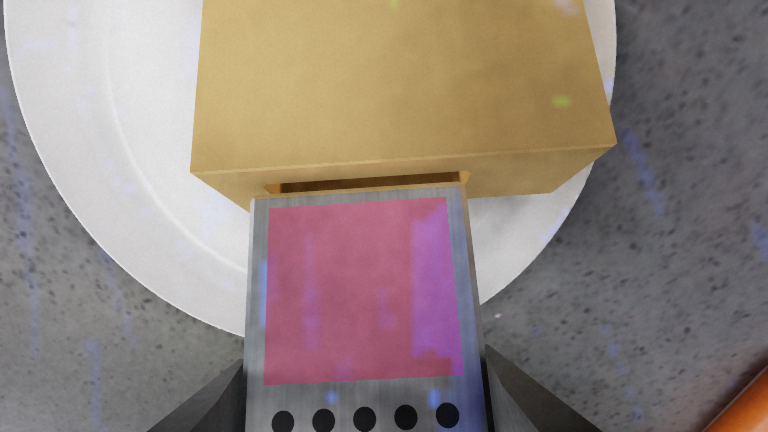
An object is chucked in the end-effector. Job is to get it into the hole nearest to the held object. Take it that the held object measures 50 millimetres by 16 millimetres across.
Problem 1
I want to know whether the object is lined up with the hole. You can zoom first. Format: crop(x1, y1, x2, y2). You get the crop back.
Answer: crop(190, 52, 570, 432)
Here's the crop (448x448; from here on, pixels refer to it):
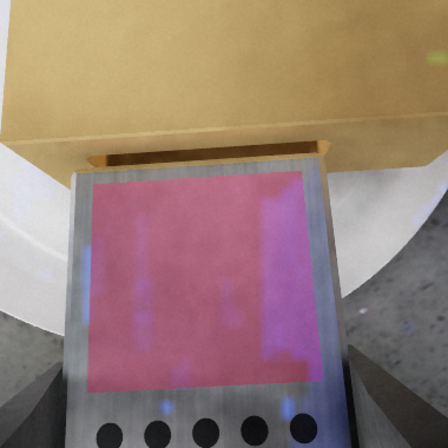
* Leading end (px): (200, 170)
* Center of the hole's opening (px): (210, 161)
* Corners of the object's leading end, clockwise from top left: (69, 166), (325, 149), (313, 174), (96, 188)
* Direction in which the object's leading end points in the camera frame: [-0.05, -0.96, 0.26]
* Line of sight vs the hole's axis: 71°
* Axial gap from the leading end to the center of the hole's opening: 3.5 mm
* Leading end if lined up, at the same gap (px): (211, 176)
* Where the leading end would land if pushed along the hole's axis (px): (199, 155)
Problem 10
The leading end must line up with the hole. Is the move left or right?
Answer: Right
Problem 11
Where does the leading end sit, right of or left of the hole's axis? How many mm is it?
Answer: 2.3 mm left
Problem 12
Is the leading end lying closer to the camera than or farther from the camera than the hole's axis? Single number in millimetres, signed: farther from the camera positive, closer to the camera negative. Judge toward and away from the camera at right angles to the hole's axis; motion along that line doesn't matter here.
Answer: -4.7
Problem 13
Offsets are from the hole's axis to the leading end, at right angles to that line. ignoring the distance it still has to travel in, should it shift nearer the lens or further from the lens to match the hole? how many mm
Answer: further from the lens, 4.7 mm
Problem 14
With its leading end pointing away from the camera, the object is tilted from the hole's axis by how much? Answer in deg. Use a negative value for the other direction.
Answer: 1
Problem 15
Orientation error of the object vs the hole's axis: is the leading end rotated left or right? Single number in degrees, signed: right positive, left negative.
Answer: 0
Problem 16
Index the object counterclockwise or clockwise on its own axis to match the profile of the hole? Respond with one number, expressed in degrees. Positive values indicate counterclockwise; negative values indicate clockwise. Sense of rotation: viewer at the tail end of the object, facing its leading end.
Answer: -1
